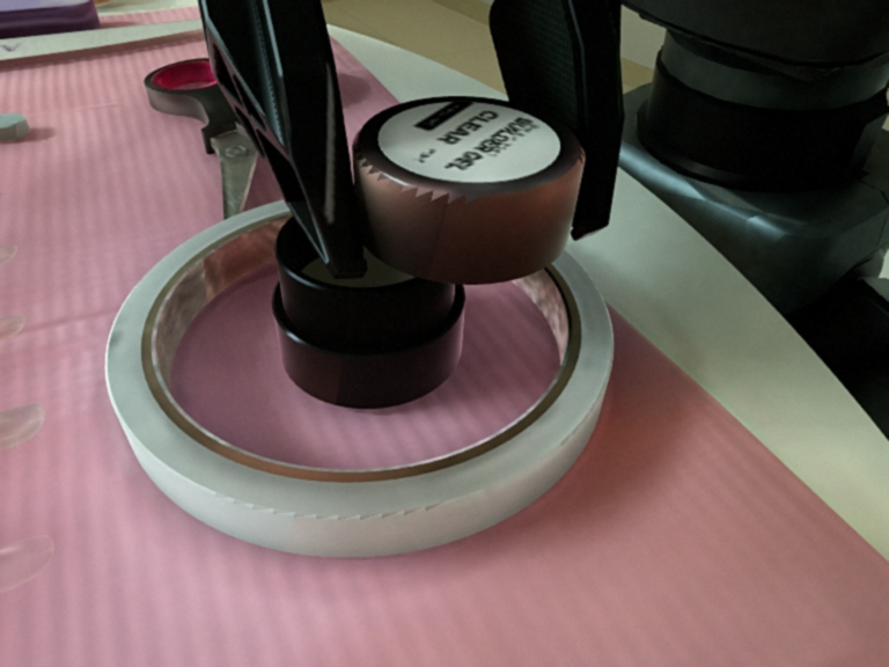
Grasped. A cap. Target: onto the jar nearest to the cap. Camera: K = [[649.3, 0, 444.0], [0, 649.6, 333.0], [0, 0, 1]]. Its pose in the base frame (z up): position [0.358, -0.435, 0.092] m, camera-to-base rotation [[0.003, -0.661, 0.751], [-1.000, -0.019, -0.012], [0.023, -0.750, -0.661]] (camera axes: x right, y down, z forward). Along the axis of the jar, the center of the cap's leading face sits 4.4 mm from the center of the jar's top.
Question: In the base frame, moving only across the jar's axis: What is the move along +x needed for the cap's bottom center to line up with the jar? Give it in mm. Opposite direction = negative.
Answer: +1.5
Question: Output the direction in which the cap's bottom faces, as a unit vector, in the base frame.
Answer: [0.00, 0.01, -1.00]
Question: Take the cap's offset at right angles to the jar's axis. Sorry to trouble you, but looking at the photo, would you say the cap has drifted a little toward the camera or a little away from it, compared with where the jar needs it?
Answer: toward
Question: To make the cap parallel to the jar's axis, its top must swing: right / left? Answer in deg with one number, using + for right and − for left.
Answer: -1
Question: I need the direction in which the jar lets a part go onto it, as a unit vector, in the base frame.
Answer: [0.00, 0.00, -1.00]
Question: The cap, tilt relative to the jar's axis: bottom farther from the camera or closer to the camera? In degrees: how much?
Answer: 0°
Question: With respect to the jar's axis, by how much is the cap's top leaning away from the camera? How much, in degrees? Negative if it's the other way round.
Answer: 0
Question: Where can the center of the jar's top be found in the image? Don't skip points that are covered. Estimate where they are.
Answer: [366, 237]
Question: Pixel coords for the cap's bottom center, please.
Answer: [462, 222]
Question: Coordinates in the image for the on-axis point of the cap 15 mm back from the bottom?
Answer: [467, 141]
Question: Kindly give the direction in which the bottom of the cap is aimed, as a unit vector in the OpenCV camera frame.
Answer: [-0.03, 0.75, 0.66]
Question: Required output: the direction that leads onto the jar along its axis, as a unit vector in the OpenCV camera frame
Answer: [-0.02, 0.75, 0.66]
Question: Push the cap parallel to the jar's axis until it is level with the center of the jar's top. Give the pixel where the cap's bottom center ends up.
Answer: [461, 243]
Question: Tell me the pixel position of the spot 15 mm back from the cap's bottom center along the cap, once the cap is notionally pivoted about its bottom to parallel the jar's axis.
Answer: [466, 141]
